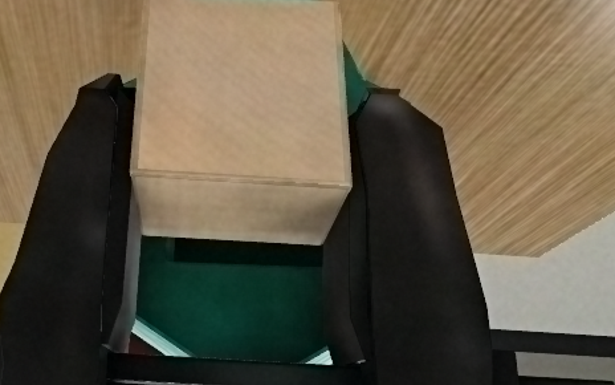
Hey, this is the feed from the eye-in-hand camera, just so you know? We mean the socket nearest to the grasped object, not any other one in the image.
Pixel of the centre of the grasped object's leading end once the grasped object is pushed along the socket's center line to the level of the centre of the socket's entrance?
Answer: [234, 193]

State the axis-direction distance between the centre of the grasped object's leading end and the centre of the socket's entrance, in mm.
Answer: 19.0

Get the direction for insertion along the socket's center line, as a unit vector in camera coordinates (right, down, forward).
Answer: [0.06, 0.52, 0.85]

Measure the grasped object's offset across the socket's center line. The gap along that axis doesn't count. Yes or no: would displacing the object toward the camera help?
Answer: No

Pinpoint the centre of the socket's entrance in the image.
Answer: [250, 185]

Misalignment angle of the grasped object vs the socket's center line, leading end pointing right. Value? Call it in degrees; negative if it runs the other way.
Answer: -4

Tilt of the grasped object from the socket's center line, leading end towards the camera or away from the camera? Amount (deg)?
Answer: 0 deg

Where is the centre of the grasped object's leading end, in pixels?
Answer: [233, 157]

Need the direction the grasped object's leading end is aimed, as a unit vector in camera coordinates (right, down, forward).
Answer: [-0.01, 0.52, 0.85]

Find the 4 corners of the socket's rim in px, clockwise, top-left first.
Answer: [173, 111], [330, 115], [336, 267], [164, 261]
